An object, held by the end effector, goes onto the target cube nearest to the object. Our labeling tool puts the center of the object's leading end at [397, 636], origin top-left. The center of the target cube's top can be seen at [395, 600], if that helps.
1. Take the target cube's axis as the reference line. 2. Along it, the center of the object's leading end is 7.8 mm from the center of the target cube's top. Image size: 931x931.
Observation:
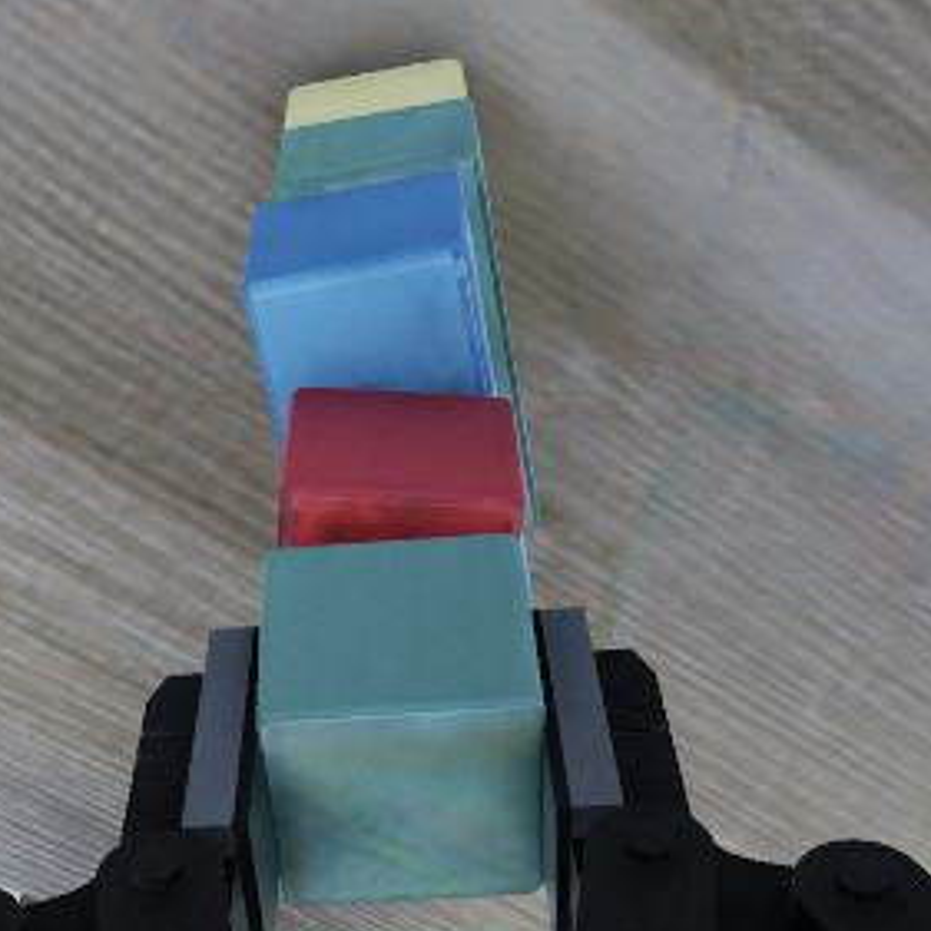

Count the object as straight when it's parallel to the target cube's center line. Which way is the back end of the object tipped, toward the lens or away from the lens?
Away from the lens
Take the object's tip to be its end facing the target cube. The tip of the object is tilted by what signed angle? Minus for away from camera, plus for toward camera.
+9°
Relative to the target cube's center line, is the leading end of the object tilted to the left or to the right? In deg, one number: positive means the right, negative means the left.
-1
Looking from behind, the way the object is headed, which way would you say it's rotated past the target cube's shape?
Counterclockwise.
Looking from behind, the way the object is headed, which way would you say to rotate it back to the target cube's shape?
Clockwise.
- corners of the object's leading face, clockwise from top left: [260, 543], [520, 527], [522, 721], [287, 734]
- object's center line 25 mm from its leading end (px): [403, 790]
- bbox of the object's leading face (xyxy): [260, 527, 522, 734]
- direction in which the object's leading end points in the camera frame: [0.00, -0.68, 0.73]
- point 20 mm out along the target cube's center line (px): [395, 693]
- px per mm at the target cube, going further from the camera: 7.0
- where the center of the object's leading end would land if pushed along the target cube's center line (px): [397, 602]
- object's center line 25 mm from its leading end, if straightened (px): [398, 763]
